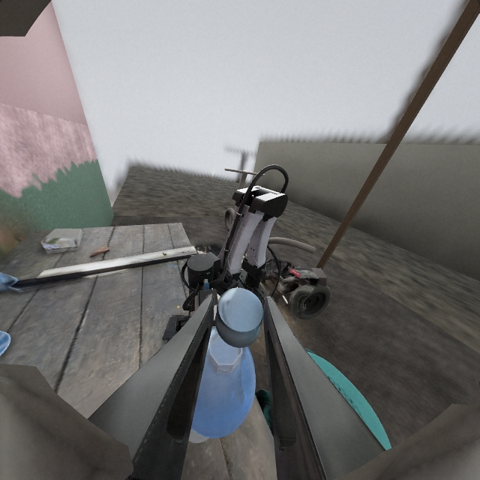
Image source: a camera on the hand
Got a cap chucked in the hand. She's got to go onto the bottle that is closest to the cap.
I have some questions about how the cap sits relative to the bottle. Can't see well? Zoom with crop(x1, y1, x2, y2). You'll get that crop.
crop(190, 270, 300, 380)
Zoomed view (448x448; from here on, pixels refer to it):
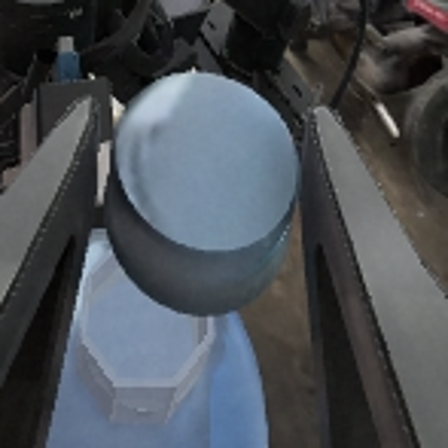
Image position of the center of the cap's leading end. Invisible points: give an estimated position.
(197, 205)
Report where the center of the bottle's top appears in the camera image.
(150, 304)
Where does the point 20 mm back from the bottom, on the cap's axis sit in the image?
(214, 150)
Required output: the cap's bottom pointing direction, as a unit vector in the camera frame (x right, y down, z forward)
[-0.15, 0.79, 0.60]
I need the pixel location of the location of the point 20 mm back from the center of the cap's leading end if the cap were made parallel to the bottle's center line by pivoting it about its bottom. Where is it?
(217, 136)
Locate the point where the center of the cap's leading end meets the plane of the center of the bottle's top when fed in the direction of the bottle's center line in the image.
(173, 287)
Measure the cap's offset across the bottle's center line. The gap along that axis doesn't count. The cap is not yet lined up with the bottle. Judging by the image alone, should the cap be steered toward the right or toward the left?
Toward the left
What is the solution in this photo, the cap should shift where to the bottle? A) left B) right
A
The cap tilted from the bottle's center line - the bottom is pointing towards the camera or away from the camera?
away
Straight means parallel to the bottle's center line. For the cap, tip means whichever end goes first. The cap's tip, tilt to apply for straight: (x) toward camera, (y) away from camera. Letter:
x
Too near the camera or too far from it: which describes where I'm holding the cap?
Too far from it.
